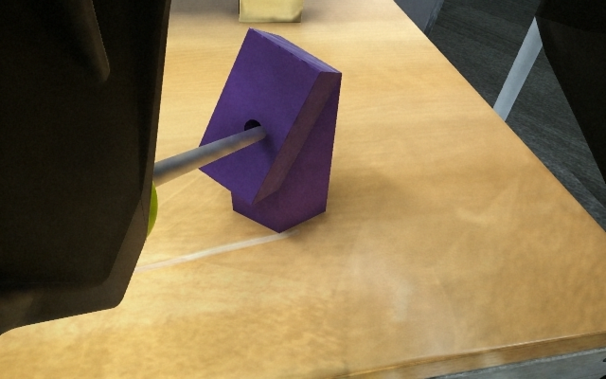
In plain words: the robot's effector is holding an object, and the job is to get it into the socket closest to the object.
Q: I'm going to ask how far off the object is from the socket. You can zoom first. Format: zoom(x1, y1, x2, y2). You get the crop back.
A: zoom(190, 90, 290, 190)
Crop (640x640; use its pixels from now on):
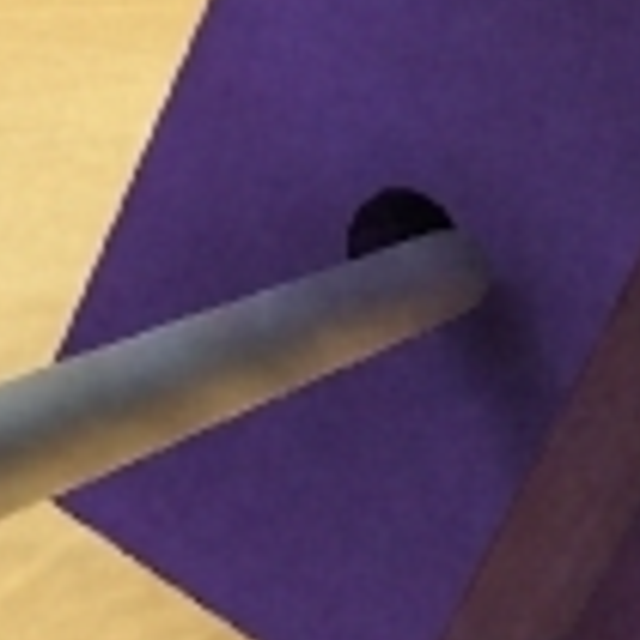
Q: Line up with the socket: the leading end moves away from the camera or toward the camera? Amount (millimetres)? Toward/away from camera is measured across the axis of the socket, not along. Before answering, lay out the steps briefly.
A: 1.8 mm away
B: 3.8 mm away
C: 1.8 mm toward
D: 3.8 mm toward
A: Leading end at [456, 269], socket at [404, 253]
Gap along the axis ≈ 1.6 mm
Pushed straight in, it lands at [469, 266]
Its miss has a component of 59.5 px toward the camera
Scale that way ≈ 15.79 px/mm
Offset = 59.5 / 15.79 = 3.8 mm
Final answer: B
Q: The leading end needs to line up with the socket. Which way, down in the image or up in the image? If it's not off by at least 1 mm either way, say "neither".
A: Up
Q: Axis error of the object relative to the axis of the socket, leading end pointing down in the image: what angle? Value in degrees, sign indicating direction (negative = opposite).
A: -3
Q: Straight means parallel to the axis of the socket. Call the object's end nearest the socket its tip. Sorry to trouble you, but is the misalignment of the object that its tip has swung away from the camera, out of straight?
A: Yes
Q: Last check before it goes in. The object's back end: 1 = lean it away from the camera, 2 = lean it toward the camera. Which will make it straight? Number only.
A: 1
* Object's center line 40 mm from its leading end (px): [144, 400]
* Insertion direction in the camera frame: [0.34, -0.24, 0.91]
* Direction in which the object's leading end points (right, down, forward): [0.22, -0.27, 0.94]
